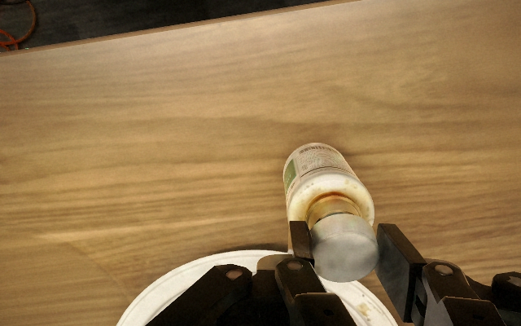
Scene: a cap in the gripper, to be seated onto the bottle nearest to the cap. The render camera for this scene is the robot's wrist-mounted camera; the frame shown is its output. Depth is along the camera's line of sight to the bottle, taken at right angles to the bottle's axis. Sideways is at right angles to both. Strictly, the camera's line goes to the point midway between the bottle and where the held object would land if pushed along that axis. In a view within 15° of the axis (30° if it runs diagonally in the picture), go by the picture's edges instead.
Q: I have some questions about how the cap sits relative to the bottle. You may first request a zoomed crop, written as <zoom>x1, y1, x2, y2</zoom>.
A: <zoom>270, 180, 400, 310</zoom>
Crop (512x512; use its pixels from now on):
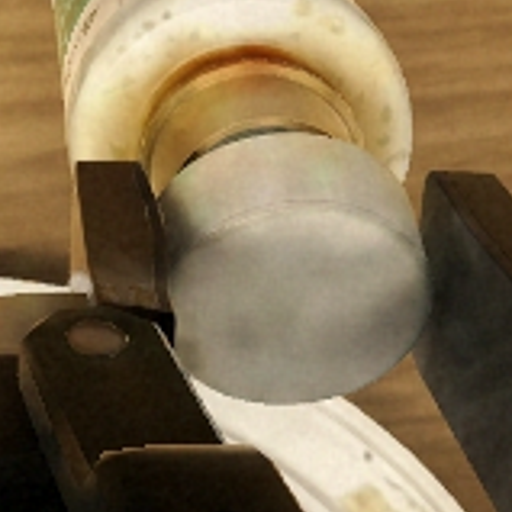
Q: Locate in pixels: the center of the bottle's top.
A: (268, 212)
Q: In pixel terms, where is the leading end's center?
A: (276, 235)
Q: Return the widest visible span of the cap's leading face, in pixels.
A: 272 px
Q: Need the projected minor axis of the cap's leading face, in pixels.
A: 203 px
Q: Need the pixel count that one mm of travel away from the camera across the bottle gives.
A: 8.4
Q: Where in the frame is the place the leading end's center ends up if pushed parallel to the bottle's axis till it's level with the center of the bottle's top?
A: (262, 198)
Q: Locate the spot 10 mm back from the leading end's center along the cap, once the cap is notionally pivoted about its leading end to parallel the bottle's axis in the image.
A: (293, 280)
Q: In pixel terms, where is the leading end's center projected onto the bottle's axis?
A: (282, 250)
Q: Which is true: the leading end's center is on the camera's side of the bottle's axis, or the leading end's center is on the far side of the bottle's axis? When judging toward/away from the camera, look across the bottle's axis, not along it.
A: Camera's side
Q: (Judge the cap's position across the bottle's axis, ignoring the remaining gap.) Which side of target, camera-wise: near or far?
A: Near.
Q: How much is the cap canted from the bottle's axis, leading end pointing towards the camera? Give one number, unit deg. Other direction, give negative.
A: 15
